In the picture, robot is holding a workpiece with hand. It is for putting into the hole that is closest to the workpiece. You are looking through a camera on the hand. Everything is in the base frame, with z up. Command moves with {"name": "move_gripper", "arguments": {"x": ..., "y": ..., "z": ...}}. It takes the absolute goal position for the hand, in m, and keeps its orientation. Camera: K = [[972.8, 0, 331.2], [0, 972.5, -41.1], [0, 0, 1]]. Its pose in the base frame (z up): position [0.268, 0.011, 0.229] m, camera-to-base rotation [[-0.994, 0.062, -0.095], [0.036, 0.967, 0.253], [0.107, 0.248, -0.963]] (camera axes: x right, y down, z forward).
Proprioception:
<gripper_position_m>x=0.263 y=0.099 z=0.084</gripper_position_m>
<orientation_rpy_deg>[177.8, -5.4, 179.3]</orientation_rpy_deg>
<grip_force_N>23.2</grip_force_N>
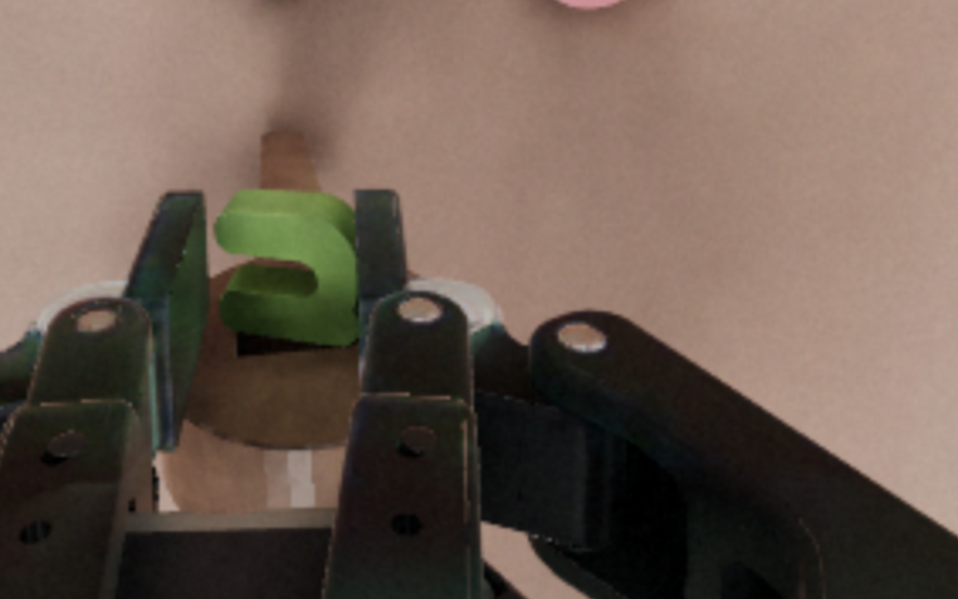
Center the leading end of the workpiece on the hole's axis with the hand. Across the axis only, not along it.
{"name": "move_gripper", "arguments": {"x": 0.261, "y": 0.099, "z": 0.082}}
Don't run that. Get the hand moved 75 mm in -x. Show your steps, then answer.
Now at x=0.263 y=0.099 z=0.084
Move by x=-0.075 y=0.000 z=0.000
x: 0.263 - 0.075 = 0.188
y: 0.099 + 0.000 = 0.099
z: 0.084 + 0.000 = 0.084
So: {"name": "move_gripper", "arguments": {"x": 0.188, "y": 0.099, "z": 0.084}}
